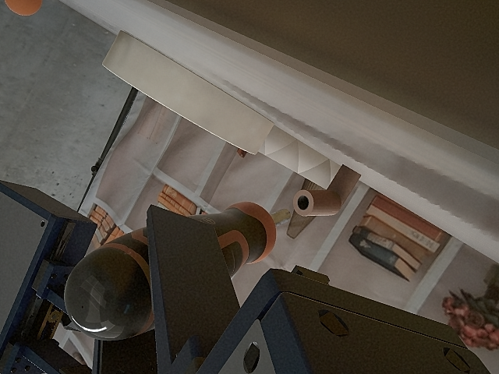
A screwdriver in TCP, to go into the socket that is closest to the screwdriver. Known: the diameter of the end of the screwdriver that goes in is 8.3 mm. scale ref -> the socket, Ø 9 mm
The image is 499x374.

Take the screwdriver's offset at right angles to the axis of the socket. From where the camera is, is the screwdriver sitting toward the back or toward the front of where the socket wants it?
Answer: front

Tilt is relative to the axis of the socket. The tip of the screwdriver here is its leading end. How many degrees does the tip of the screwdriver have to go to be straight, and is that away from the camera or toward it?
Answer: 18°, toward the camera

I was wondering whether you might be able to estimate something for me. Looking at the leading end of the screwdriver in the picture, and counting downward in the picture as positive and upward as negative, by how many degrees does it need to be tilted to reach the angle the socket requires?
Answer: +9°

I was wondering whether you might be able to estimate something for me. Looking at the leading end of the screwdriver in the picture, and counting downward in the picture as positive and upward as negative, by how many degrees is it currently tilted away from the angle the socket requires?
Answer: -9°

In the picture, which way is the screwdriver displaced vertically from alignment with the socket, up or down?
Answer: Down
